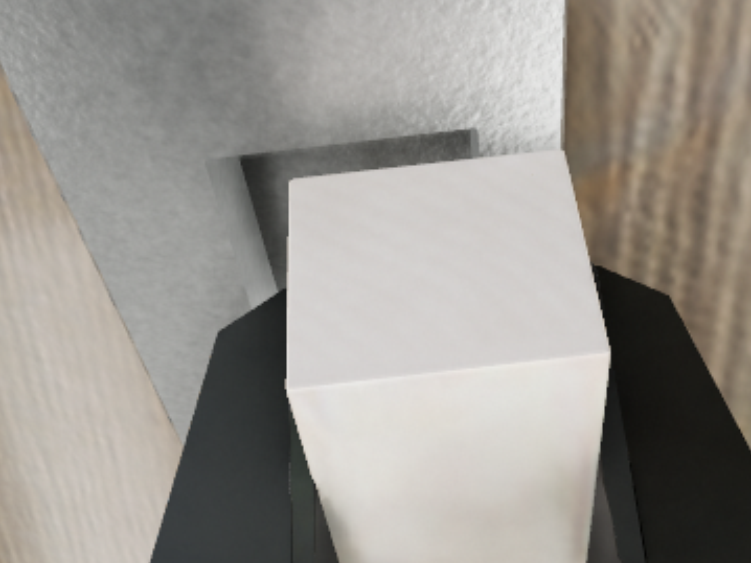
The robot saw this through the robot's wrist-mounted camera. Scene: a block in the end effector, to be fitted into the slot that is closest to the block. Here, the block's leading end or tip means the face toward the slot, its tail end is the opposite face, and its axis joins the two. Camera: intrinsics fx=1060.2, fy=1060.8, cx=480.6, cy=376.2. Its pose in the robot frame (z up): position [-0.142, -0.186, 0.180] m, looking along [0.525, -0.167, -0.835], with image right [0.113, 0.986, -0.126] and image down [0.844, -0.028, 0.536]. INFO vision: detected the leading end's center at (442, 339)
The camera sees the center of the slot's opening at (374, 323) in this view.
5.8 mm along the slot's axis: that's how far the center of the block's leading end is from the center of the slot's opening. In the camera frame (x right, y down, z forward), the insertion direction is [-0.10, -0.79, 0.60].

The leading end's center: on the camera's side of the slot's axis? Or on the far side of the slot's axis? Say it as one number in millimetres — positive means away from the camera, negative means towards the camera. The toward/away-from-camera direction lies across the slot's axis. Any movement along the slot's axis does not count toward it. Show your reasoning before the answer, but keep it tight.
Leading end at (442, 339), slot at (374, 323)
Gap along the axis ≈ 5.8 mm
Pushed straight in, it lands at (439, 306)
Its miss has a component of 12.7 px towards the camera
Scale that way ≈ 4.88 px/mm
Offset = 12.7 / 4.88 = 2.6 mm
=> -2.6
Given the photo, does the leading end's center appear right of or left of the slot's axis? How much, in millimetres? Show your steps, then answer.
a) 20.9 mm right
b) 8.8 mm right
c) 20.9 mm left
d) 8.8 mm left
Leading end at (442, 339), slot at (374, 323)
Gap along the axis ≈ 5.8 mm
Pushed straight in, it lands at (439, 306)
Its miss has a component of 66.0 px right
Scale that way ≈ 7.47 px/mm
Offset = 66.0 / 7.47 = 8.8 mm
=> b
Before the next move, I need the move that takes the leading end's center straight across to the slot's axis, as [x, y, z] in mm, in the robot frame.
[1.7, -9.0, 1.1]
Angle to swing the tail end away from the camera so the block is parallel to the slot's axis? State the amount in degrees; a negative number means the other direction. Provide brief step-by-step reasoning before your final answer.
If it were straight, the block would be seen about 51° from end-on
It's seen about 51° from end-on
Its tail end leans 51 - 51 = 0°
=> 0
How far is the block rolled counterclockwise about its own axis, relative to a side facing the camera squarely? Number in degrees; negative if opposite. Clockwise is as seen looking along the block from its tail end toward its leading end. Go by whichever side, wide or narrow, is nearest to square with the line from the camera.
0
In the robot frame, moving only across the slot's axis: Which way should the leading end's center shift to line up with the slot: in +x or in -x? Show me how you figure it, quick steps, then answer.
Move right ≈ -8.8 mm, along [0.08, 0.97, -0.22]
Move away from the camera ≈ 2.6 mm, along [0.93, -0.16, -0.34]
x: -8.8 × 0.08 + 2.6 × 0.93 = 1.7 mm
=> +x
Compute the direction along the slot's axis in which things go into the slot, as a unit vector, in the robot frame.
[-0.36, -0.18, -0.92]
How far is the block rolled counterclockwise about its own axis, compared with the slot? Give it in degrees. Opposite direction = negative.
-1
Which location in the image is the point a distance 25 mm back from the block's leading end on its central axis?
(459, 506)
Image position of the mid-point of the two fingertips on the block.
(445, 345)
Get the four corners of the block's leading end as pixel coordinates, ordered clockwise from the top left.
(287, 172), (564, 147), (550, 455), (357, 475)
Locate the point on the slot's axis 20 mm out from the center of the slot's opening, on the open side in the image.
(380, 446)
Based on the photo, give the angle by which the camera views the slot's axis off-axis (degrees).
50°
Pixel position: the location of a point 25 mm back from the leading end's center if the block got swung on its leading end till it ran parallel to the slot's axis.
(459, 505)
